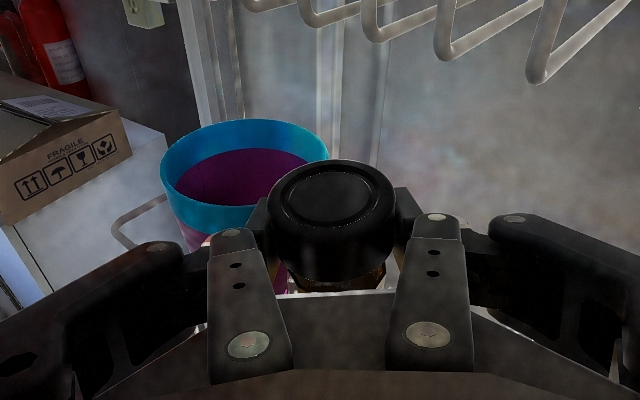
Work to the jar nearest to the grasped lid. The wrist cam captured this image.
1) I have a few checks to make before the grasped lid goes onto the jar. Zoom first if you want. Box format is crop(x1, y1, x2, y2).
crop(240, 140, 450, 350)
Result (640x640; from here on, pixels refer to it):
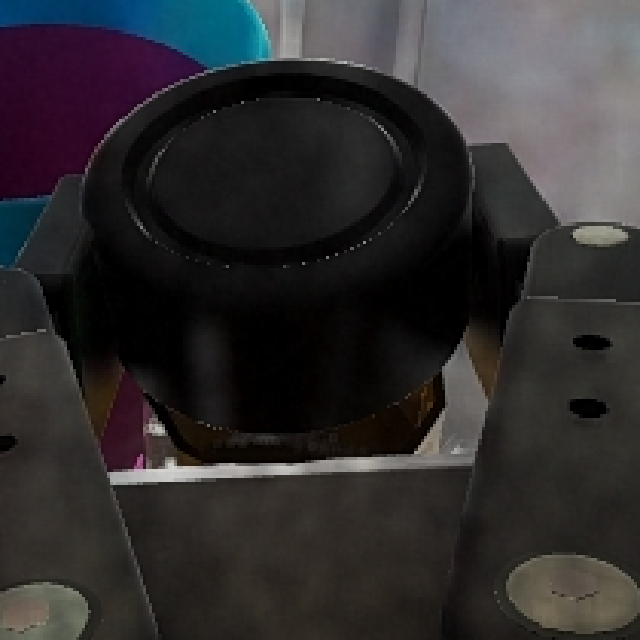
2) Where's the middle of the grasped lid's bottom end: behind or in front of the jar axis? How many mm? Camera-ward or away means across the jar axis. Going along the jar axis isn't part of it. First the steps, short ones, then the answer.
Bottom at (288, 291), jar at (292, 367)
Gap along the axis ≈ 11.0 mm
Pushed straight on, it lands at (285, 356)
Its miss has a component of 10.9 px away from the viewer
Scale that way ≈ 5.82 px/mm
Offset = 10.9 / 5.82 = 1.9 mm
Final answer: Behind, 1.9 mm
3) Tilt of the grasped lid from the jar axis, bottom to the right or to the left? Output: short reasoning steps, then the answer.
Bottom at (288, 291)
10 mm back along its center line: (281, 229)
If it were straight, that would be at (292, 227)
The difference has a component of 10.6 px to the left
At about 8.7 px/mm, that's 10.6 / 8.7 = 1.2 mm
Its tail end leans asin(1.2 / 10) = 7° that way, so its bottom points to the right
Final answer: Right
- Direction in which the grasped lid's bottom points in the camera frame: [0.11, 0.77, 0.63]
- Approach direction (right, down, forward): [-0.02, 0.79, 0.61]
